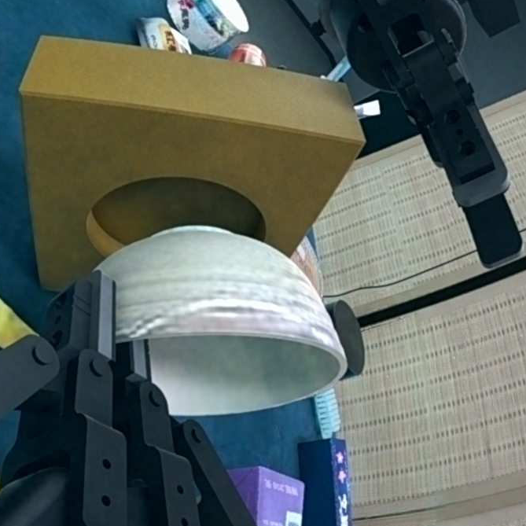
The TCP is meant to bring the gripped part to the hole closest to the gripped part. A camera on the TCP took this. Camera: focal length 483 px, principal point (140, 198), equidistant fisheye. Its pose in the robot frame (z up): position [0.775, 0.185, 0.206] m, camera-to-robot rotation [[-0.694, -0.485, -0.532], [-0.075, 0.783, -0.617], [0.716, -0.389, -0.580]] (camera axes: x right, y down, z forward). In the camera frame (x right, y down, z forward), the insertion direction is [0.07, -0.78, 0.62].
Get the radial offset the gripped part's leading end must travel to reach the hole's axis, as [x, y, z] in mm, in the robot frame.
[4.4, 0.0, -7.1]
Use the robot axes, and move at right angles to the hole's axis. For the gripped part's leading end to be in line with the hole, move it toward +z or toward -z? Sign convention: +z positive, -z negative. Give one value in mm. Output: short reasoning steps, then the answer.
Move to the right ≈ -8.2 mm, along [-0.65, 0.00, 0.76]
Move away from the viewer ≈ 1.3 mm, along [-0.76, 0.00, -0.65]
z: -8.2 × 0.76 + 1.3 × -0.65 = -7.1 mm
=> -7.1
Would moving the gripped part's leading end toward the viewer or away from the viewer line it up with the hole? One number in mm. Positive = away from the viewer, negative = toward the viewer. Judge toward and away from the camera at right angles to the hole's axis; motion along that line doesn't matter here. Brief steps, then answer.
Leading end at (193, 256), hole at (175, 235)
Gap along the axis ≈ 12.2 mm
Pushed straight in, it lands at (193, 234)
Its miss has a component of 1.5 px toward the viewer
Scale that way ≈ 1.19 px/mm
Offset = 1.5 / 1.19 = 1.3 mm
=> 1.3
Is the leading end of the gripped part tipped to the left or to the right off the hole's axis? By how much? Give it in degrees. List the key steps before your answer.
Leading end at (193, 256)
50 mm back along its center line: (195, 362)
If it were straight, that would be at (190, 362)
The difference has a component of 4.7 px to the right
At about 2.48 px/mm, that's 4.7 / 2.48 = 1.9 mm
Its rear end leans asin(1.9 / 50) = 2° that way, so its leading end points to the left
=> Left, 2°
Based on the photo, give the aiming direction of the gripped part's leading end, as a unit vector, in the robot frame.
[0.03, -1.00, -0.02]
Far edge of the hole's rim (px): (175, 279)
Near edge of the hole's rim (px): (175, 176)
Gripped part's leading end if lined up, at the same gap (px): (175, 257)
